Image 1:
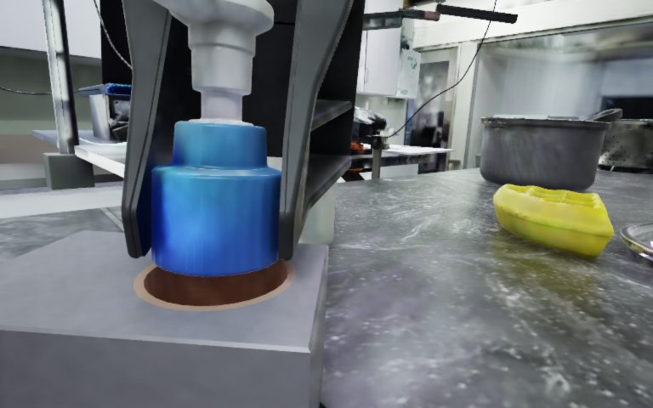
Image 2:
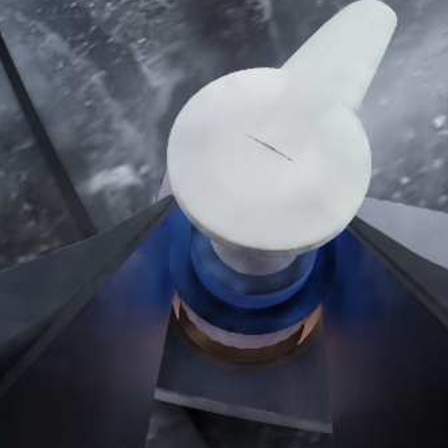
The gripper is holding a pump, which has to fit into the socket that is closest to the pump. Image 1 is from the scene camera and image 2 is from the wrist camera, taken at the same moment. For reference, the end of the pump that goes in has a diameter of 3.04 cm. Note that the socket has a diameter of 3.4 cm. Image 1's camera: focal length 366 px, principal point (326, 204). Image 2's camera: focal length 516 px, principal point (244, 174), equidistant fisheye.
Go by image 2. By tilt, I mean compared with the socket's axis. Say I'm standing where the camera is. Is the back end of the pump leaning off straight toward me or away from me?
Toward
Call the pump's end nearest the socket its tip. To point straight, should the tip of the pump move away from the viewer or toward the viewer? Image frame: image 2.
toward
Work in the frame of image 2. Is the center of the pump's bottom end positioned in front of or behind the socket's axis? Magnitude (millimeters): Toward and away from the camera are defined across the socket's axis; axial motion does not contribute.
0.2 mm behind
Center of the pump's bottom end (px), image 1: (219, 255)
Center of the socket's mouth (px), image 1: (219, 272)
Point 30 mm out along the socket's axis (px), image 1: (216, 152)
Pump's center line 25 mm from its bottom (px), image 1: (220, 153)
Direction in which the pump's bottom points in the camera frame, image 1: [-0.05, 0.98, 0.17]
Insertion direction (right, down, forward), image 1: [-0.04, 0.97, 0.22]
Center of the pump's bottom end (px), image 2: (249, 279)
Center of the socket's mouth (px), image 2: (248, 286)
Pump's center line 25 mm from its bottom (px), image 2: (255, 241)
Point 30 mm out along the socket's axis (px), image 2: (259, 235)
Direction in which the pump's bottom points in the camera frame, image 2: [-0.04, 0.44, 0.90]
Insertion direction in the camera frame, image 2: [-0.06, 0.48, 0.87]
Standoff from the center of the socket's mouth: 4.7 mm
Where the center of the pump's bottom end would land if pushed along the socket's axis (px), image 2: (247, 285)
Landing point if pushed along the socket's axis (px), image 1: (220, 273)
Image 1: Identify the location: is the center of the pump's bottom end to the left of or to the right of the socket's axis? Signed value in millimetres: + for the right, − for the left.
0.1
